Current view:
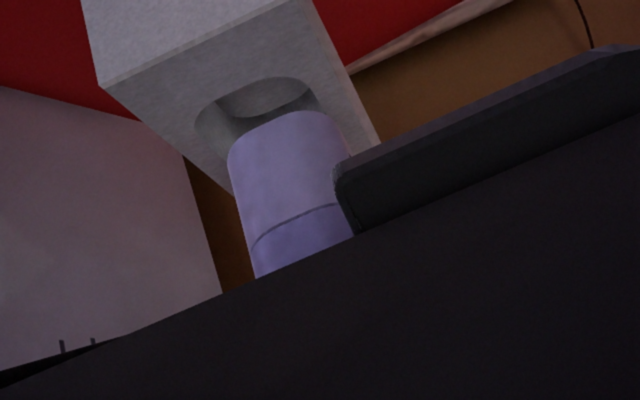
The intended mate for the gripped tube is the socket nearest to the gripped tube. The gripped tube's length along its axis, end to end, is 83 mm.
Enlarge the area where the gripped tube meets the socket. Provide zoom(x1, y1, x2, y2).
zoom(90, 20, 430, 360)
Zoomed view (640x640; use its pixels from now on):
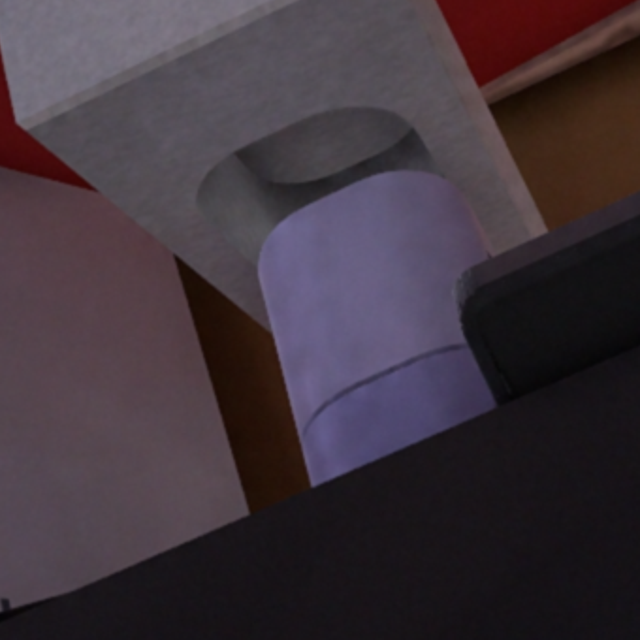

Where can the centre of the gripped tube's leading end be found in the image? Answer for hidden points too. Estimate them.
[400, 291]

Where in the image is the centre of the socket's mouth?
[344, 217]

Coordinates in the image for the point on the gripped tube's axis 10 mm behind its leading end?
[427, 370]

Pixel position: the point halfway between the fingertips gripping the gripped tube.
[484, 521]

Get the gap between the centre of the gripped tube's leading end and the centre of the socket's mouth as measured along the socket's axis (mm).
11 mm

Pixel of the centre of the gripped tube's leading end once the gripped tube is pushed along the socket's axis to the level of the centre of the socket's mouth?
[370, 206]

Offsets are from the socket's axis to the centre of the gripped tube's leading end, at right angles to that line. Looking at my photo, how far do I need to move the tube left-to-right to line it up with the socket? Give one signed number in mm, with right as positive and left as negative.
-3 mm

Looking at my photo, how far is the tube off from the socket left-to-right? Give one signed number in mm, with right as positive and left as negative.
+3 mm

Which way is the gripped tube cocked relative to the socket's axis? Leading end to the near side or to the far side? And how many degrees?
Far side, 10 degrees

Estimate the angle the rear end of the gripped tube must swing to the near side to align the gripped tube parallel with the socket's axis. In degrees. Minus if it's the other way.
-10

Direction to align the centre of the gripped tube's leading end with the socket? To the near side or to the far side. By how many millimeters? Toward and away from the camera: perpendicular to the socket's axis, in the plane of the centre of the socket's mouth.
Far side, 1 mm

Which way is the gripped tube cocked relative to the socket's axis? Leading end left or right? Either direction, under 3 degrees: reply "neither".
neither

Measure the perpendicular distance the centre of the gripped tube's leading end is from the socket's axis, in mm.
3 mm
